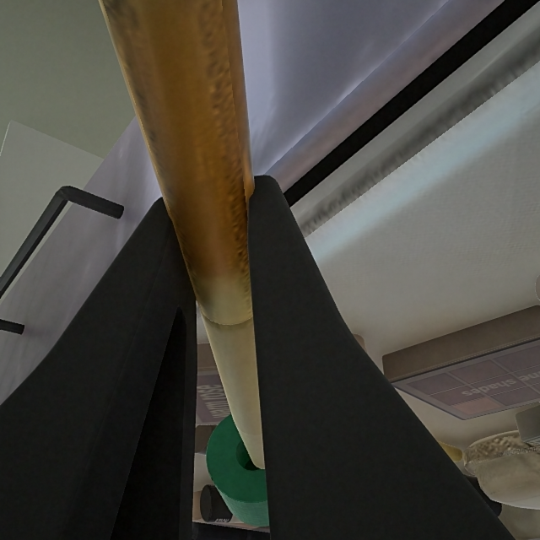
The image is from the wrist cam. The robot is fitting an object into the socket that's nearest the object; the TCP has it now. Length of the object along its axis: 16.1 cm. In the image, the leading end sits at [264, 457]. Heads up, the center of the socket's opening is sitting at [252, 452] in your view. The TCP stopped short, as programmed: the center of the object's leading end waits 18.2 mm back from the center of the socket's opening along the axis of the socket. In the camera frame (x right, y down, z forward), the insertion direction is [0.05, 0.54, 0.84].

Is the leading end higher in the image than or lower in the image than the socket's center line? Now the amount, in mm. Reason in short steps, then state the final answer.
Leading end at [264, 457], socket at [252, 452]
Gap along the axis ≈ 18.2 mm
Pushed straight in, it lands at [267, 472]
Its miss has a component of 20.4 px down in the image
Scale that way ≈ 3.37 px/mm
Offset = 20.4 / 3.37 = 6.1 mm
=> Lower, 6.1 mm
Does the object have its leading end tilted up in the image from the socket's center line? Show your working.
Leading end at [264, 457]
50 mm back along its center line: [244, 378]
If it were straight, that would be at [250, 391]
The difference has a component of 13.6 px up in the image
At about 4.72 px/mm, that's 13.6 / 4.72 = 2.9 mm
Its back end leans asin(2.9 / 50) = 3° that way, so its leading end points down in the image
=> No
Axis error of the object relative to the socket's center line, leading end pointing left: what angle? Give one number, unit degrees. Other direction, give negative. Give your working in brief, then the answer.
Leading end at [264, 457]
50 mm back along its center line: [244, 378]
If it were straight, that would be at [250, 391]
The difference has a component of 6.2 px left
At about 4.95 px/mm, that's 6.2 / 4.95 = 1.3 mm
Its back end leans asin(1.3 / 50) = 1° that way, so its leading end points right
=> -1
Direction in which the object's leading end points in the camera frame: [0.07, 0.59, 0.81]
